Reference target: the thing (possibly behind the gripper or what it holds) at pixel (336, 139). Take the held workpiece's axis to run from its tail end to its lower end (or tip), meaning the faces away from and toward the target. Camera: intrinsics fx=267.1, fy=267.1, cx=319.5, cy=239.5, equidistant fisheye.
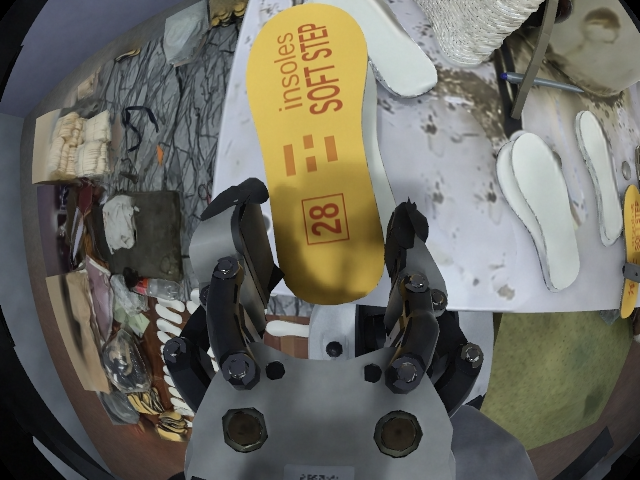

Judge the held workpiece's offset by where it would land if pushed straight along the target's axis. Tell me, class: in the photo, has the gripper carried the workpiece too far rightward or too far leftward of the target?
It has carried it too far leftward.
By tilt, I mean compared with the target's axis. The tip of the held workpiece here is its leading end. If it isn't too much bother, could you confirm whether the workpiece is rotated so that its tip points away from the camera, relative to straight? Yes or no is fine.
No
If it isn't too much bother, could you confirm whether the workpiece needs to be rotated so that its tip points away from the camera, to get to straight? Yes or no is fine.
Yes
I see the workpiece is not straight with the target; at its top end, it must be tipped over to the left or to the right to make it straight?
It must be tipped to the right.
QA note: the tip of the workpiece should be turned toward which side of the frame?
Left
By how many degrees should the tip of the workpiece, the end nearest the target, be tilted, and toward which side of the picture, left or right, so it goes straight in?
3° to the left
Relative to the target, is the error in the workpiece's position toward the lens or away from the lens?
Toward the lens
